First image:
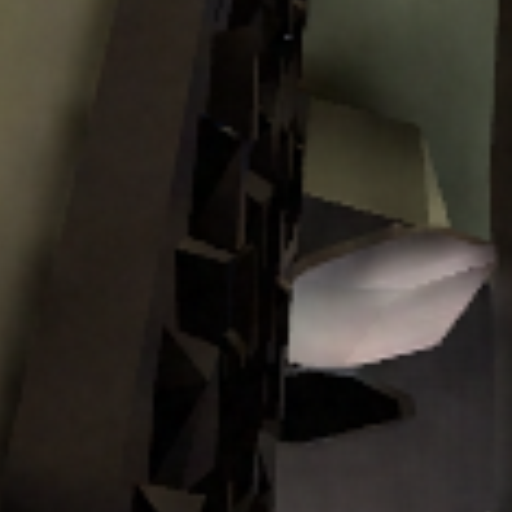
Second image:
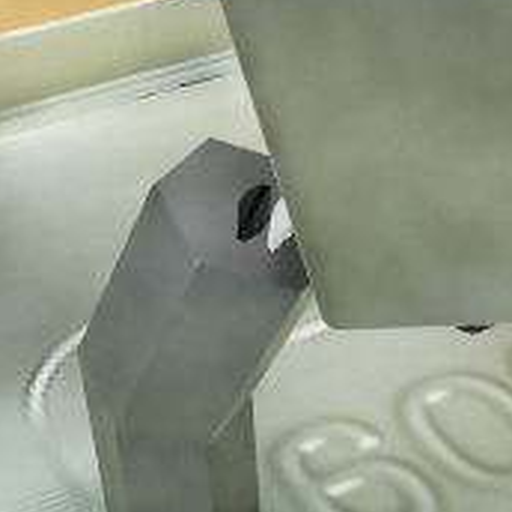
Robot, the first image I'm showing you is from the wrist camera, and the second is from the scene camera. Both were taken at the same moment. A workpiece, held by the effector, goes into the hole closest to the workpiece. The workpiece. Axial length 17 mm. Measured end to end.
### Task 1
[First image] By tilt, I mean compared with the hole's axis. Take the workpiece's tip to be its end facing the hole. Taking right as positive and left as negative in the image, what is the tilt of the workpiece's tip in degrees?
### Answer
-5°

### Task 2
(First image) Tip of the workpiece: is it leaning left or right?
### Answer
Left.

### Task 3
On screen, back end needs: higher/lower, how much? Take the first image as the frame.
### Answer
Lower, 9°

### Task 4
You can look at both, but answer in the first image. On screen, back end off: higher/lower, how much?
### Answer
Higher, 9°

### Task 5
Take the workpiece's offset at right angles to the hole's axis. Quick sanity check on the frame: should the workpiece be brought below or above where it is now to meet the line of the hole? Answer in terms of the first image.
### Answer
Below

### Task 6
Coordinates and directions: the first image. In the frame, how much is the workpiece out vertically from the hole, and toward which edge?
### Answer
2.3 mm, toward the top edge

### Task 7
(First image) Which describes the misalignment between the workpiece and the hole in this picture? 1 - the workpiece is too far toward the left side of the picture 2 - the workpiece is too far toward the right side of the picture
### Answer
2

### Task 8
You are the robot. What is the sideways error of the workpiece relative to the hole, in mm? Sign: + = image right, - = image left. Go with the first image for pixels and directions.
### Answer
+1.2 mm
